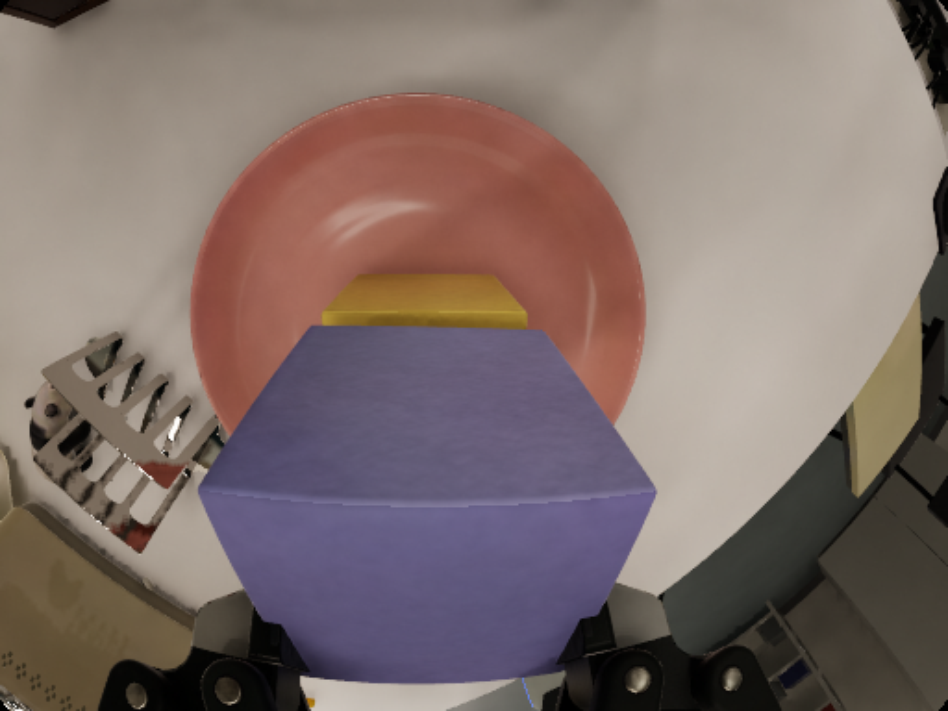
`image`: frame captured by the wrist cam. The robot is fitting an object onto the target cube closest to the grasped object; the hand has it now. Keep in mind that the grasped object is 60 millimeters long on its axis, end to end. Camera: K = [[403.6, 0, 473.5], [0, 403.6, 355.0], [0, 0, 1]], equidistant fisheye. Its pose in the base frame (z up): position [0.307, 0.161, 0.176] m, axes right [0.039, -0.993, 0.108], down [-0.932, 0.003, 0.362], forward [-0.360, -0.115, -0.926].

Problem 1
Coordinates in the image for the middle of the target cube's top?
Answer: (424, 407)

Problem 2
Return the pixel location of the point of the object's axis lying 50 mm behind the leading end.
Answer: (428, 580)

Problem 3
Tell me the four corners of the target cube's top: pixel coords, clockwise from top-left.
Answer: (318, 311), (529, 311), (512, 481), (340, 483)

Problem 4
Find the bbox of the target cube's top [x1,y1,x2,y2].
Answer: [318, 311, 529, 483]

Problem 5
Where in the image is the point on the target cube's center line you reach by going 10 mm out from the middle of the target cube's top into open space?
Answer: (424, 424)

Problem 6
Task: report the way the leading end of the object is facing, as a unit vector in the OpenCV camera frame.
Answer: [-0.10, -0.40, 0.91]

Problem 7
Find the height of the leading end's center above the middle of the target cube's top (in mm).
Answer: 12.8 mm

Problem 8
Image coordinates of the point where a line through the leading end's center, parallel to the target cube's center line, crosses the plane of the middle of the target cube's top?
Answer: (425, 404)

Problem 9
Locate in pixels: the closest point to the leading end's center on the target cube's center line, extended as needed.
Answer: (424, 429)

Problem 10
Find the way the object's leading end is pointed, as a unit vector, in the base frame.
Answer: [0.04, 0.00, -1.00]

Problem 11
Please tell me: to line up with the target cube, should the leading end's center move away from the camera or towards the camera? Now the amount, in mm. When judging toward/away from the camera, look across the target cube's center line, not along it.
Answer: away, 0.8 mm

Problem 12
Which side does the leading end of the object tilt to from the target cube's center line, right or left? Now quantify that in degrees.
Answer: 0 degrees

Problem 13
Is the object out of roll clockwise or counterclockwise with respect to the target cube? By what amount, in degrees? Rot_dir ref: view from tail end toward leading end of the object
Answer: clockwise, 1 degree

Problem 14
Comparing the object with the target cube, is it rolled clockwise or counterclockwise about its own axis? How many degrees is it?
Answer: clockwise, 1 degree

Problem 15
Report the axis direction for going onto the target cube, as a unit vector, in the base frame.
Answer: [0.00, 0.00, -1.00]

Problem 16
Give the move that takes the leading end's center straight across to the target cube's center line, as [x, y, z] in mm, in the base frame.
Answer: [-0.8, 0.4, 0.0]
